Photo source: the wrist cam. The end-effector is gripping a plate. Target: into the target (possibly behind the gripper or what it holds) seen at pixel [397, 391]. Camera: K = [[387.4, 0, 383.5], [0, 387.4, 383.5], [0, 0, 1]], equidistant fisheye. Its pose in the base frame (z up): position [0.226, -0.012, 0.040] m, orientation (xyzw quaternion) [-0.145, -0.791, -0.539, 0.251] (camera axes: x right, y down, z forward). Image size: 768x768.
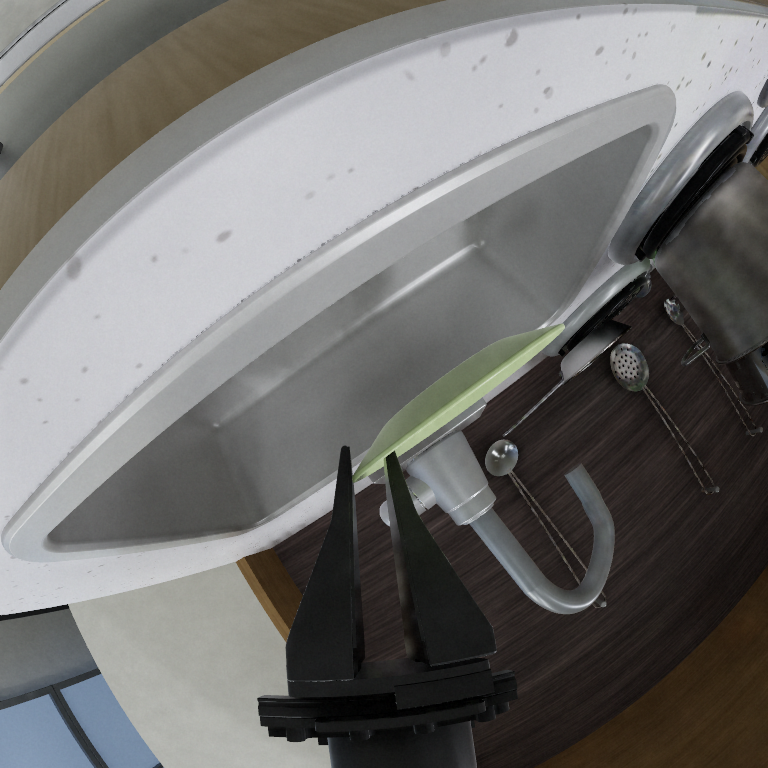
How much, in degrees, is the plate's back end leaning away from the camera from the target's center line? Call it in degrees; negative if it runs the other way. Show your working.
If it were straight, the plate would be seen about 79° from end-on
It's seen about 84° from end-on
Its back end leans 84 - 79 = 5° away from the camera, so its leading end points towards the camera
So: 5
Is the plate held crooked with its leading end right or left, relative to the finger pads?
Left
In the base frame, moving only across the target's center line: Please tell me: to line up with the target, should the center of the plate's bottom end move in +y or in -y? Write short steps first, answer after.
Move right ≈ -15.8 mm, along [-0.95, -0.32, 0.00]
Move away from the camera ≈ -9.6 mm, along [-0.32, 0.95, 0.00]
y: -15.8 × -0.32 + -9.6 × 0.95 = -4.1 mm
So: -y
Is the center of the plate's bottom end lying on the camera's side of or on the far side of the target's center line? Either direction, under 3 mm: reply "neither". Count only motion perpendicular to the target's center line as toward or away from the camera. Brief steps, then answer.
Leading end at x=445, y=386, target at x=397, y=391
Gap along the axis ≈ 7.3 mm
Pushed straight in, it lands at x=434, y=371
Its miss has a component of 6.3 px away from the camera
Scale that way ≈ 0.66 px/mm
Offset = 6.3 / 0.66 = 9.5 mm
So: Far side
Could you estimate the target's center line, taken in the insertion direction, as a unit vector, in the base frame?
[0.00, 0.00, -1.00]
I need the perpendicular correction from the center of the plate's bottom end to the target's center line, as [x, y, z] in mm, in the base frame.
[18.1, -4.0, 0.0]
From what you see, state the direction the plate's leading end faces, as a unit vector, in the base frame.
[0.02, -0.09, -1.00]
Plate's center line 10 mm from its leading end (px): x=460, y=407
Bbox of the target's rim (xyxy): [29, 115, 669, 553]
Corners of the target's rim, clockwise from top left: x=29, y=553, x=669, y=115, x=558, y=317, x=258, y=526
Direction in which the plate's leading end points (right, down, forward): [-0.57, -0.80, 0.20]
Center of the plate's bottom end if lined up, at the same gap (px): x=408, y=407
